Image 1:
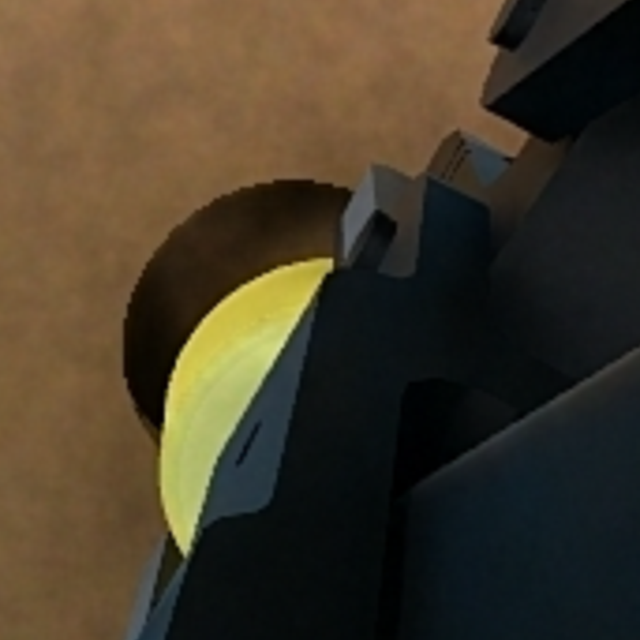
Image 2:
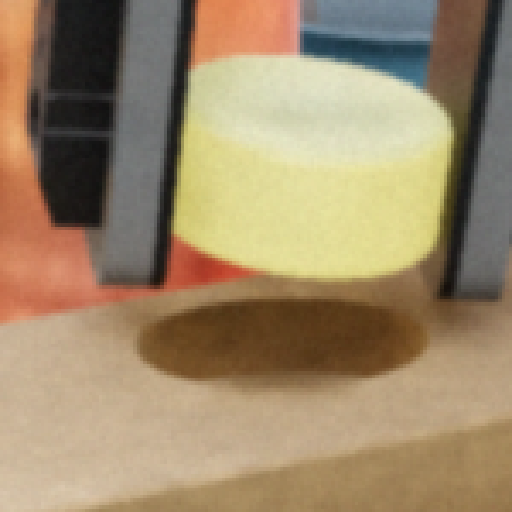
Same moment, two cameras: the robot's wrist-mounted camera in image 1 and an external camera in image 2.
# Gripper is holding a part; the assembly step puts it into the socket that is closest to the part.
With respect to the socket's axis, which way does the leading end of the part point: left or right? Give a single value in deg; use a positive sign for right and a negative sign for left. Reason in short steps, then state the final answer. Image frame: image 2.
Leading end at (295, 227)
10 mm back along its center line: (307, 136)
If it were straight, that would be at (293, 133)
The difference has a component of 14.3 px right
At about 9.75 px/mm, that's 14.3 / 9.75 = 1.5 mm
Its rear end leans asin(1.5 / 10) = 9° that way, so its leading end points left
=> -9
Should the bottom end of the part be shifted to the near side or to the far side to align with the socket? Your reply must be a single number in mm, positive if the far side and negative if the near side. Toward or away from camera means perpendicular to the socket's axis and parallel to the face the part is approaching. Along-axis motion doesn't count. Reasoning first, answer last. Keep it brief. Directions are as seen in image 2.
Image 2: leading end at (295, 227), socket at (282, 341)
Image 1: leading end at (335, 415), socket at (288, 343)
Let g be the gap along the axis, d the offset away from image 2's camera, and s the offset to the right in image 2
s ≈ 1.6 mm
In image 2 it looks 11.7 mm out along the axis: 0.95 g + 0.31 d = 11.7
In image 1 it looks 7.5 mm out along the axis: 0.33 g + 0.88 d + 0.33 s = 7.5
Solving: g = 11.1 mm, d = 3.8 mm
=> -3.8
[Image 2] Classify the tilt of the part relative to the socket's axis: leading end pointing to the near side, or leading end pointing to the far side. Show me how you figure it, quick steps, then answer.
If it were straight, the part would be seen about 73° from end-on
It's seen about 68° from end-on
Its rear end leans 73 - 68 = 5° to the near side, so its leading end points to the far side
=> Far side
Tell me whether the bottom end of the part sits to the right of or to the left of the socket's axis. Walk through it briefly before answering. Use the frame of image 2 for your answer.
Leading end at (295, 227), socket at (282, 341)
Gap along the axis ≈ 11.1 mm
Pushed straight in, it lands at (297, 330)
Its miss has a component of 15.5 px right
Scale that way ≈ 9.65 px/mm
Offset = 15.5 / 9.65 = 1.6 mm
=> Right
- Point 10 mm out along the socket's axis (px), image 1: (309, 374)
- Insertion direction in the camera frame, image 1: [-0.18, -0.19, 0.97]
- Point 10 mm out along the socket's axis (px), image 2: (280, 248)
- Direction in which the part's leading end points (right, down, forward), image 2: [-0.13, 0.91, 0.40]
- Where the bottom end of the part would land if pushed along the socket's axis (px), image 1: (310, 378)
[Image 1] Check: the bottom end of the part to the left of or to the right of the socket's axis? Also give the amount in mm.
2.0 mm right
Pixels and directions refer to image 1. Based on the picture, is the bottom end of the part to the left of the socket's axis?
No
